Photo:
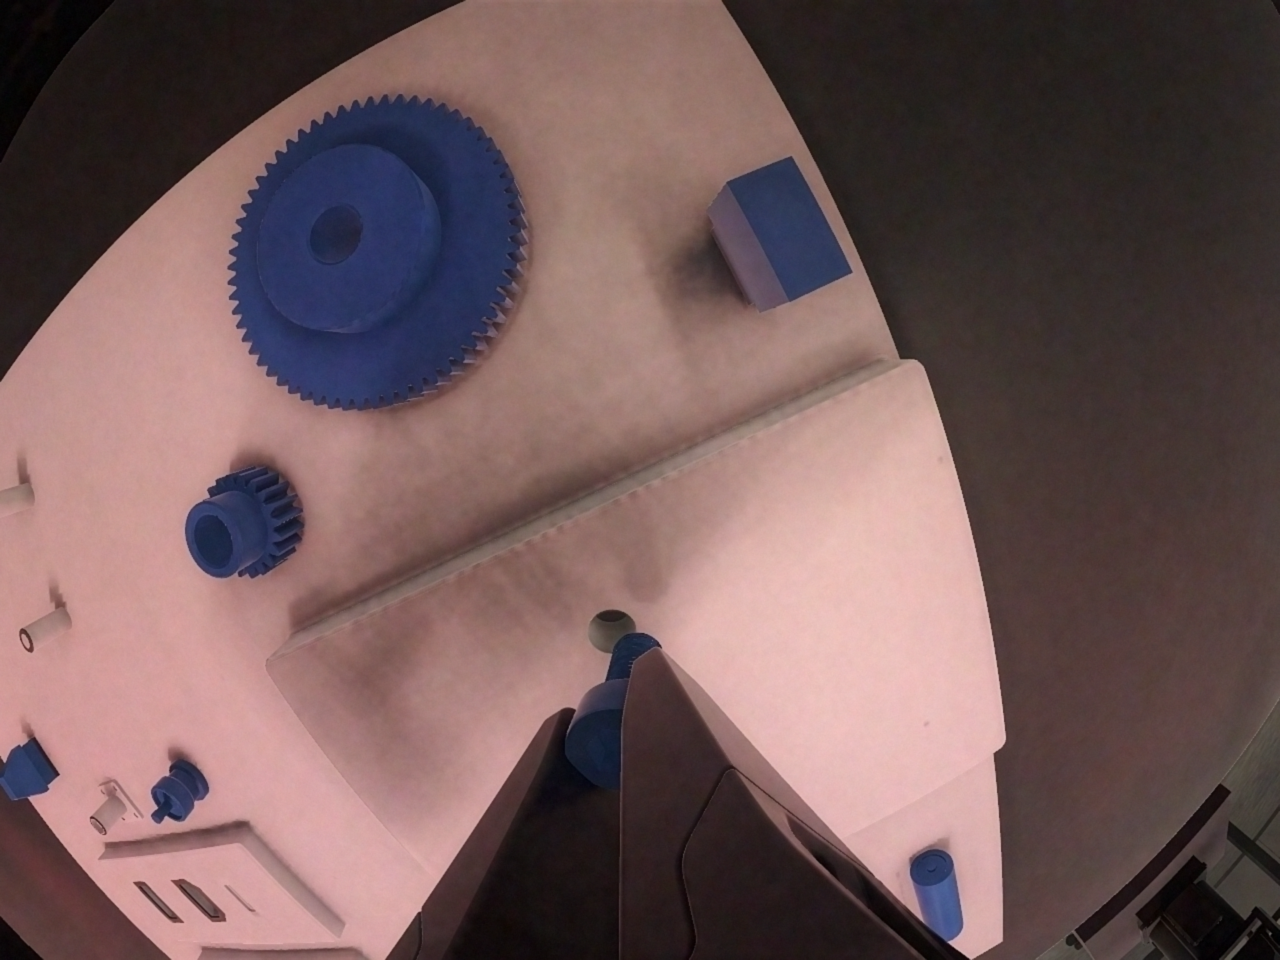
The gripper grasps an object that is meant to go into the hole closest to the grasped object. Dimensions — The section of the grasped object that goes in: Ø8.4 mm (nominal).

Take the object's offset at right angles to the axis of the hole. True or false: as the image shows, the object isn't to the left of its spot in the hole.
True

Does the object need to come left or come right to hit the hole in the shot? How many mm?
Left, 4.2 mm

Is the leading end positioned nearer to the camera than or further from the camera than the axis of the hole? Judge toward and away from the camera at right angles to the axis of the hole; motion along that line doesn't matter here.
nearer

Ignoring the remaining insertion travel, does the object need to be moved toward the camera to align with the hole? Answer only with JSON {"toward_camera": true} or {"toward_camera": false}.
{"toward_camera": false}

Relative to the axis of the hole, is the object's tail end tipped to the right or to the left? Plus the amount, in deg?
8° left

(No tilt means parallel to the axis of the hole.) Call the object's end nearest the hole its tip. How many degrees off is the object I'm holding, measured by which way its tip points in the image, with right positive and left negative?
8°

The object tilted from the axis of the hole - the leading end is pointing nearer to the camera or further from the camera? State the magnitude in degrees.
3° further
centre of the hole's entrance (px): (612, 632)
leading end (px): (638, 653)
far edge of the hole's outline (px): (614, 653)
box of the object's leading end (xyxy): [613, 631, 663, 675]
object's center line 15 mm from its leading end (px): (629, 699)
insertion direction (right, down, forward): [-0.06, -0.19, 0.98]
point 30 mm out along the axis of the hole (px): (616, 725)
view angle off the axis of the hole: 26°
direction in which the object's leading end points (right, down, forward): [0.08, -0.15, 0.99]
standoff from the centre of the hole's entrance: 11.8 mm
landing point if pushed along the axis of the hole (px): (634, 623)
